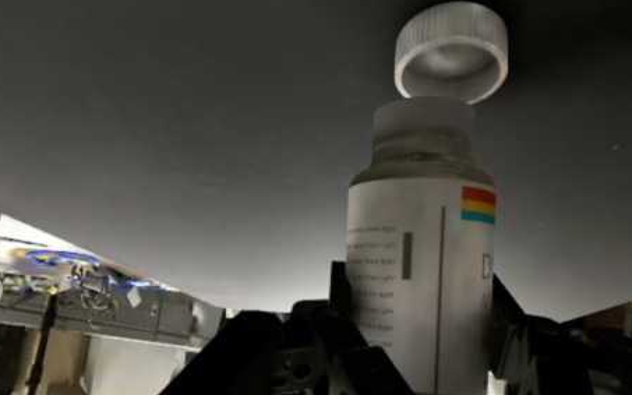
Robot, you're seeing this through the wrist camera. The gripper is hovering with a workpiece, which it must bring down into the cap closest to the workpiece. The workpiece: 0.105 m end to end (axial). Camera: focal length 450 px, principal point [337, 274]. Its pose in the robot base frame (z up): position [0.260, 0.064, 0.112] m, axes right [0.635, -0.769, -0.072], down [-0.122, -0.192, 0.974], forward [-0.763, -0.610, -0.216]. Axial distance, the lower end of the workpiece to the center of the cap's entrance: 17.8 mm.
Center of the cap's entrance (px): [449, 77]
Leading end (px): [423, 115]
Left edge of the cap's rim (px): [400, 80]
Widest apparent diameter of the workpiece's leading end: 102 px
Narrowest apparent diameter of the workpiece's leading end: 35 px
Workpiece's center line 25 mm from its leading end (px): [420, 187]
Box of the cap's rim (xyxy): [400, 42, 500, 105]
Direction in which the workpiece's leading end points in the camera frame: [0.04, -1.00, -0.01]
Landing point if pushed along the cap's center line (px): [425, 70]
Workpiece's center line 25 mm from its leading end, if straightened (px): [421, 182]
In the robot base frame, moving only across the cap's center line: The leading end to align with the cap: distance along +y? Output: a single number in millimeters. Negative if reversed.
-8.9
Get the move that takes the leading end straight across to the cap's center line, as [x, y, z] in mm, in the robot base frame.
[3.8, -8.9, 0.0]
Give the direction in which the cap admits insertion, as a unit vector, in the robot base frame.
[0.00, 0.00, -1.00]
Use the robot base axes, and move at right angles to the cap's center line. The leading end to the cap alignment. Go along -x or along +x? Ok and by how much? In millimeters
3.8 mm +x
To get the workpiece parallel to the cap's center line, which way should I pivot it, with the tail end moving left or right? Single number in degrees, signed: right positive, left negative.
0.8
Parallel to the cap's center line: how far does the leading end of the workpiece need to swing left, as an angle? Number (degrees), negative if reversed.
0.8
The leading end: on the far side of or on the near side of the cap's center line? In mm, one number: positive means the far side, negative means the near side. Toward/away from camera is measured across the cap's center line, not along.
-4.5
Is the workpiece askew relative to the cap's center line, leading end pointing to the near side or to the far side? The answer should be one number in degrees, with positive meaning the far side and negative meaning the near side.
-13.2
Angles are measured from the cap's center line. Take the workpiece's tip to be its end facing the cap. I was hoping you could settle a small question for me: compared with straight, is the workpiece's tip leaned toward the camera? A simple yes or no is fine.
Yes
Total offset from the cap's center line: 9.7 mm
